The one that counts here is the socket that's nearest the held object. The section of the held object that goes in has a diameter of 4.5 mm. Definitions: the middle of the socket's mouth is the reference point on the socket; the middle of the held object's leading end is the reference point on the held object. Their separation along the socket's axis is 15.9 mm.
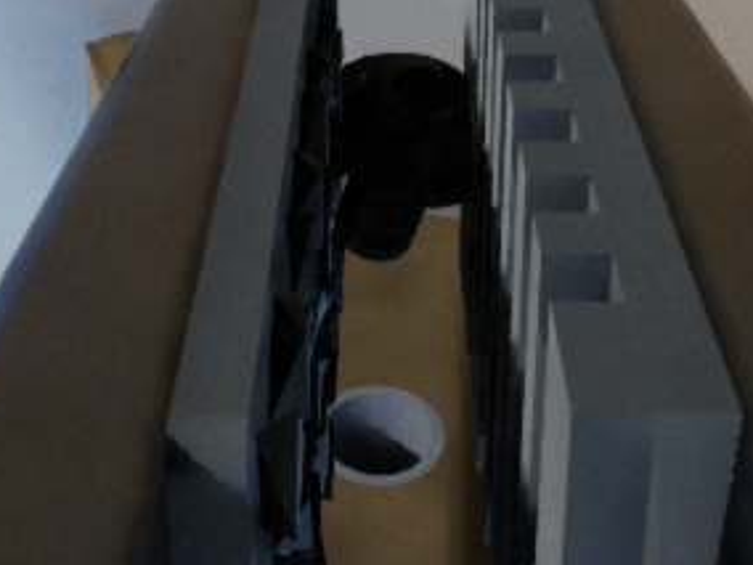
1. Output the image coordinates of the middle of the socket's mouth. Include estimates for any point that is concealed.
(377, 433)

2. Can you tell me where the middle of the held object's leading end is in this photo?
(371, 232)

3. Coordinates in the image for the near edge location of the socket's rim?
(375, 475)

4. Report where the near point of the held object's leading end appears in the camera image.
(367, 265)

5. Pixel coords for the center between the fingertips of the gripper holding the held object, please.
(411, 80)

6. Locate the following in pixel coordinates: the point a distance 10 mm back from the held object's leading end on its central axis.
(418, 110)

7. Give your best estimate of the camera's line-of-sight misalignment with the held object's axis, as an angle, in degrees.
41°

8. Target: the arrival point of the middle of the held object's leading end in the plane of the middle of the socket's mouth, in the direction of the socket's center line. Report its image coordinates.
(359, 454)

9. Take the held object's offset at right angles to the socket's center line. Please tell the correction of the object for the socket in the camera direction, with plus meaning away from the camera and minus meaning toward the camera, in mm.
+1.8 mm

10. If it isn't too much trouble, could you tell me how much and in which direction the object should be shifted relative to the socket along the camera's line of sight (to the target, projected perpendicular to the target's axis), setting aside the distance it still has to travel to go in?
1.8 mm away from the camera

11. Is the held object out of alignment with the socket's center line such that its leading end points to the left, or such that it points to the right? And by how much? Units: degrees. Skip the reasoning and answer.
left, 12°

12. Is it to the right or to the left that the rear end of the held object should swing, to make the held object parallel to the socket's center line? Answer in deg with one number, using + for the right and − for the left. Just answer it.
-12

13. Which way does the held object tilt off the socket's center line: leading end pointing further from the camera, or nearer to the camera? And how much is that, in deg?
further, 16°

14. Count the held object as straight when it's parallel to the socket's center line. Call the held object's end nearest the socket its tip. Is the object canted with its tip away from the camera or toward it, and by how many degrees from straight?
Tip away from the camera, 16°
